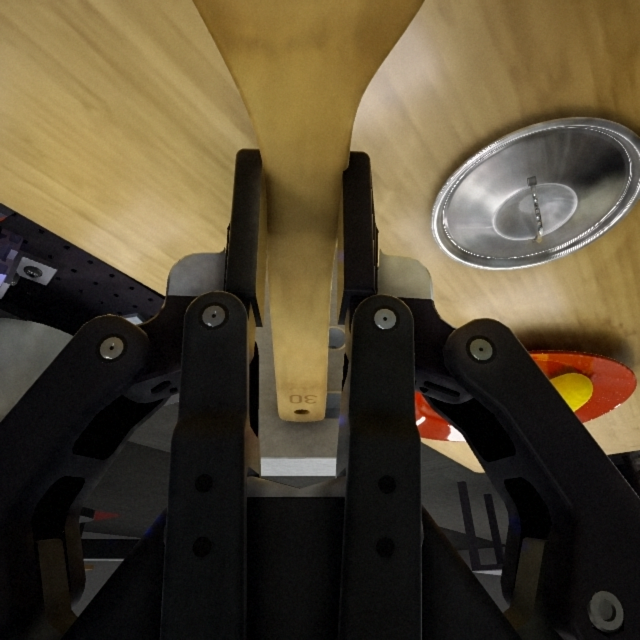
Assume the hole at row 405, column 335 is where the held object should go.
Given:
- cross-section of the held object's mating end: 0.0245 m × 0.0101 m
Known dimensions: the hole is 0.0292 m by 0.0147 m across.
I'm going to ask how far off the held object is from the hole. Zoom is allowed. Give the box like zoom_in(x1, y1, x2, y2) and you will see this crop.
zoom_in(180, 350, 380, 550)
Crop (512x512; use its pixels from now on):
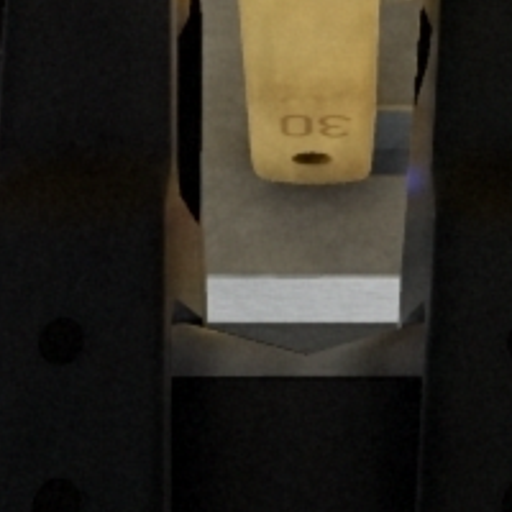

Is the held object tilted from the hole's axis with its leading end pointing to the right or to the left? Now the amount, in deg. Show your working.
Leading end at [312, 165]
50 mm back along its center line: [312, 63]
If it were straight, that would be at [310, 67]
The difference has a component of 1.3 px to the right
At about 5.64 px/mm, that's 1.3 / 5.64 = 0.2 mm
Its back end leans asin(0.2 / 50) = 0° that way
Final answer: 0 degrees

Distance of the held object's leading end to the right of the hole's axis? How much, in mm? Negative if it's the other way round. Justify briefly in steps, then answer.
Leading end at [312, 165], hole at [397, 142]
Gap along the axis ≈ 0.7 mm
Pushed straight in, it lands at [312, 166]
Its miss has a component of 83.5 px to the left
Scale that way ≈ 4.65 px/mm
Offset = 83.5 / 4.65 = 18.0 mm
Final answer: -18.0

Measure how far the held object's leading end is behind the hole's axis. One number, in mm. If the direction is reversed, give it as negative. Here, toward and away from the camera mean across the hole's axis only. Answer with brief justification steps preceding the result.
Leading end at [312, 165], hole at [397, 142]
Gap along the axis ≈ 0.7 mm
Pushed straight in, it lands at [312, 166]
Its miss has a component of 29.8 px toward the viewer
Scale that way ≈ 4.43 px/mm
Offset = 29.8 / 4.43 = 6.7 mm
Final answer: -6.7

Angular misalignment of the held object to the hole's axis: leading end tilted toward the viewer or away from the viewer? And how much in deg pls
Toward, 1 degree
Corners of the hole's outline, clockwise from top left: [330, 110], [463, 111], [466, 176], [330, 175]
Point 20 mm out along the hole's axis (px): [403, 106]
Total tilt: 1 degree
